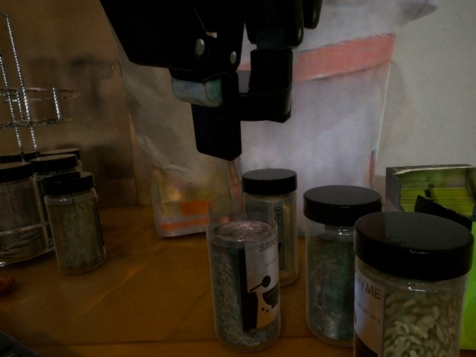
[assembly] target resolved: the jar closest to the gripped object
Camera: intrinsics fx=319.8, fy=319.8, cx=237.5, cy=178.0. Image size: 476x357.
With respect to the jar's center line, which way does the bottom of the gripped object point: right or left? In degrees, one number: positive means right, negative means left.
-6.2
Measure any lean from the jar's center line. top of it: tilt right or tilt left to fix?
left
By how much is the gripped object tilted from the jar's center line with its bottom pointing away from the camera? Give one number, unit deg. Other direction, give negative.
18.3
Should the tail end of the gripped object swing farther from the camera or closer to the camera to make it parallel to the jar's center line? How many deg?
farther, 18.3°
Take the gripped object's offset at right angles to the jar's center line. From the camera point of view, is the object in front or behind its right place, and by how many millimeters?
In front, 22.5 mm
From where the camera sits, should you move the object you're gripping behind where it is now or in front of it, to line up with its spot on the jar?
Behind
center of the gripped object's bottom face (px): [244, 104]
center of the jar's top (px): [241, 223]
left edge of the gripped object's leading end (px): [198, 103]
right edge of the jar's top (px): [276, 221]
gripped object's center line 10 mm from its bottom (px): [245, 84]
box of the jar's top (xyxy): [206, 212, 276, 238]
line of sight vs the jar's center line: 69.0°
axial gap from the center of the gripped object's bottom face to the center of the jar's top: 70.9 mm
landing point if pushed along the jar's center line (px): [251, 238]
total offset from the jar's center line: 23.1 mm
